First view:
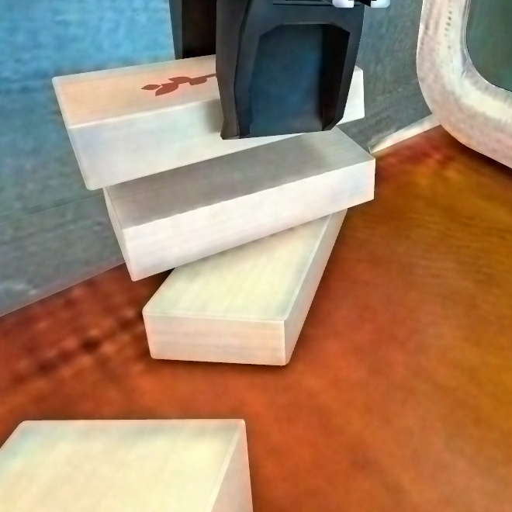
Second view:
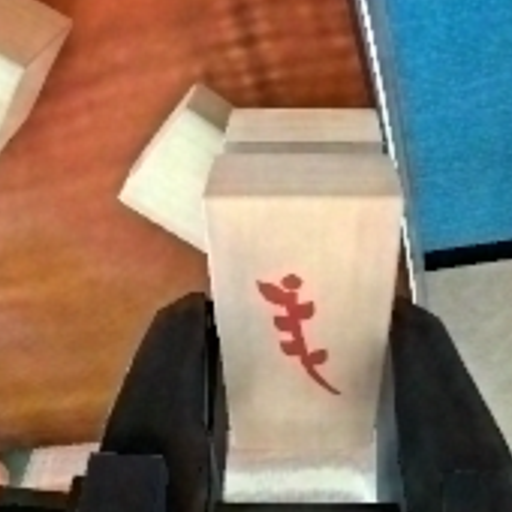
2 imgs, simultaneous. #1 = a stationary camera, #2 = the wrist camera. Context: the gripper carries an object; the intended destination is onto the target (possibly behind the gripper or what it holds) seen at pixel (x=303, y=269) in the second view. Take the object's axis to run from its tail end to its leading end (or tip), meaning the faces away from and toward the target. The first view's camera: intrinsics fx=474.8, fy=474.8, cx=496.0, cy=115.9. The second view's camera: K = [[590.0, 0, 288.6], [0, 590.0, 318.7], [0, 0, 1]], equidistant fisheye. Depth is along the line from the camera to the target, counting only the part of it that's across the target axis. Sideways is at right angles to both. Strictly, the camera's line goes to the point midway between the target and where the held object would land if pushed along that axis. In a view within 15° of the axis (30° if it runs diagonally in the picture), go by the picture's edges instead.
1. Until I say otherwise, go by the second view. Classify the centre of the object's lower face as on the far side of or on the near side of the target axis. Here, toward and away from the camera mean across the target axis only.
near side
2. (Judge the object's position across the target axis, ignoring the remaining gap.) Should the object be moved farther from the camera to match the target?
Yes
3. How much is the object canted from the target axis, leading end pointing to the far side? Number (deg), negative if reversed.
4
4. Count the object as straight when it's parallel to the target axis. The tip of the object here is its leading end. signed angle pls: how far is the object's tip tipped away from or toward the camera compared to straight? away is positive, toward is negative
+4°
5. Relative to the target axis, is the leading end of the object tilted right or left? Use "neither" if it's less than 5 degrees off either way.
neither
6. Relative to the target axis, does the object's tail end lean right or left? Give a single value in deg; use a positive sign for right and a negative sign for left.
1
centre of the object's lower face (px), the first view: (230, 125)
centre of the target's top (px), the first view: (249, 162)
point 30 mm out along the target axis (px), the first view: (242, 57)
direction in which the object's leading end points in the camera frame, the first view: [-0.09, 0.90, 0.43]
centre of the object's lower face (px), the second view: (303, 295)
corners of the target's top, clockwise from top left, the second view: (220, 142), (386, 143), (363, 363), (244, 361)
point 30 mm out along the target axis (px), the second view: (300, 382)
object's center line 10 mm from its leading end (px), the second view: (302, 331)
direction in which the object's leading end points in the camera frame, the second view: [0.02, -0.67, 0.74]
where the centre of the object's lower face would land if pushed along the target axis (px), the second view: (304, 255)
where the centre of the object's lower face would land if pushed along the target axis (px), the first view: (233, 165)
